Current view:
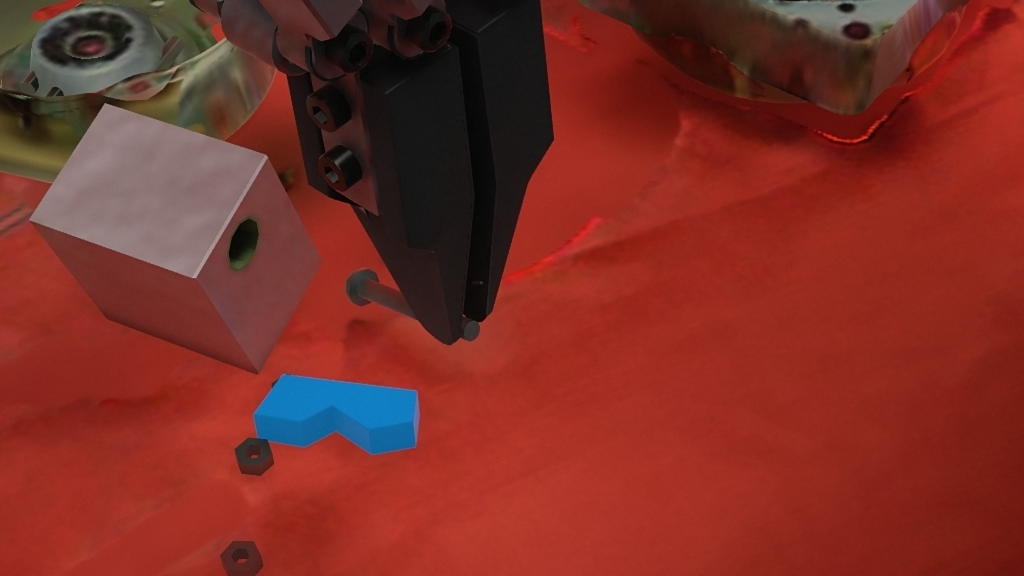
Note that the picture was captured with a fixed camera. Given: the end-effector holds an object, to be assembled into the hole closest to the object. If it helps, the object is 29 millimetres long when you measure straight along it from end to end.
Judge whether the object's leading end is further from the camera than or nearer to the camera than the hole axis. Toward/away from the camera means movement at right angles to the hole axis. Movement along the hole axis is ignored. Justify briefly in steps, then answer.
Leading end at (355, 284), hole at (243, 243)
Gap along the axis ≈ 23.5 mm
Pushed straight in, it lands at (235, 242)
Its miss has a component of 8.6 px nearer to the camera
Scale that way ≈ 2.89 px/mm
Offset = 8.6 / 2.89 = 3.0 mm
So: Nearer
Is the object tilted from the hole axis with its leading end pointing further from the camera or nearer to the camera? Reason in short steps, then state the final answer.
If it were straight, the object would be seen about 65° from end-on
It's seen about 41° from end-on
Its tail end leans 65 - 41 = 24° nearer to the camera, so its leading end points further from the camera
So: Further
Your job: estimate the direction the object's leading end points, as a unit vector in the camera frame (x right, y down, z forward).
[-0.68, -0.25, 0.69]
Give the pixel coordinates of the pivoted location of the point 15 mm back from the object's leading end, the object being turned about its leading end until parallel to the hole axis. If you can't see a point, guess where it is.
(435, 311)
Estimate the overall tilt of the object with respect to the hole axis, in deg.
24
